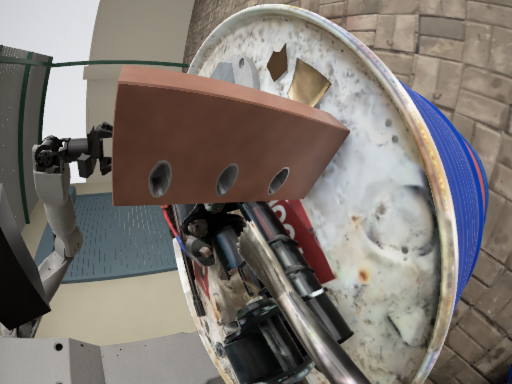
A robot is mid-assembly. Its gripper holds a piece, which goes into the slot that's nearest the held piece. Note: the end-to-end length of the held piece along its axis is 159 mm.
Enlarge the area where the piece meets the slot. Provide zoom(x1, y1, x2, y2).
zoom(110, 110, 380, 380)
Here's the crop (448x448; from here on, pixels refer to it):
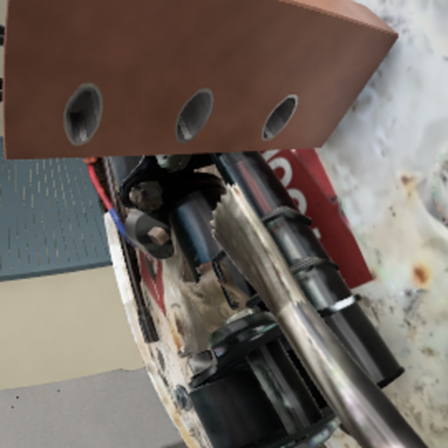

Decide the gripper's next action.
Swing the piece's tail end 6 degrees left and 12 degrees away from the camera, pivoting on its leading end. Move the piece 3.1 mm right. Then guide it straight in.
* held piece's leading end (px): (223, 208)
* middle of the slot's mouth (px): (193, 117)
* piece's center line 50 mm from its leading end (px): (348, 392)
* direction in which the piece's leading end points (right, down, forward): [-0.45, -0.53, 0.71]
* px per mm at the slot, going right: 3.5

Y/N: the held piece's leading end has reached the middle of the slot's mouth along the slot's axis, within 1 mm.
no
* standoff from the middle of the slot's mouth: 30.2 mm
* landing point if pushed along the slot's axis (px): (182, 121)
